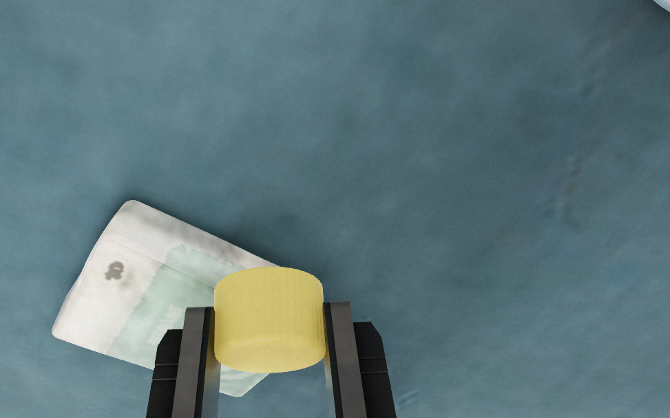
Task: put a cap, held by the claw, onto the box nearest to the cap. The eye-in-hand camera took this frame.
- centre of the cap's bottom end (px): (268, 289)
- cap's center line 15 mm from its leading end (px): (270, 341)
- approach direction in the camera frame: [-0.01, -0.68, 0.73]
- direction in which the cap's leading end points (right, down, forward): [-0.02, -0.89, 0.45]
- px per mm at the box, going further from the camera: 2.0
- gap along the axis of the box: 7.7 mm
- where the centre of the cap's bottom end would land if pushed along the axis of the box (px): (267, 270)
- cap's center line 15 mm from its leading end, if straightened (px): (269, 331)
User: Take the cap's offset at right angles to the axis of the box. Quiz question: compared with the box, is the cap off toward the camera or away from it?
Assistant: Toward it
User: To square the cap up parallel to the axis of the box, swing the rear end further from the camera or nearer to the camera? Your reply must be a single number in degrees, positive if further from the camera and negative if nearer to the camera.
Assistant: -20.0
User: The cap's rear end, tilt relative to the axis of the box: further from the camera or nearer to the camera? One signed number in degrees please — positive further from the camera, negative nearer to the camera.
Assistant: 20.0
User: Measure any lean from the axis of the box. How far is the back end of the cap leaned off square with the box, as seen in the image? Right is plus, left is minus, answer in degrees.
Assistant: 2.4°
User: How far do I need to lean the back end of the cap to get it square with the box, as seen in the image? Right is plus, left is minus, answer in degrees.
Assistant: -2.4°
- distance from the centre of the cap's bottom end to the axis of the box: 38.5 mm
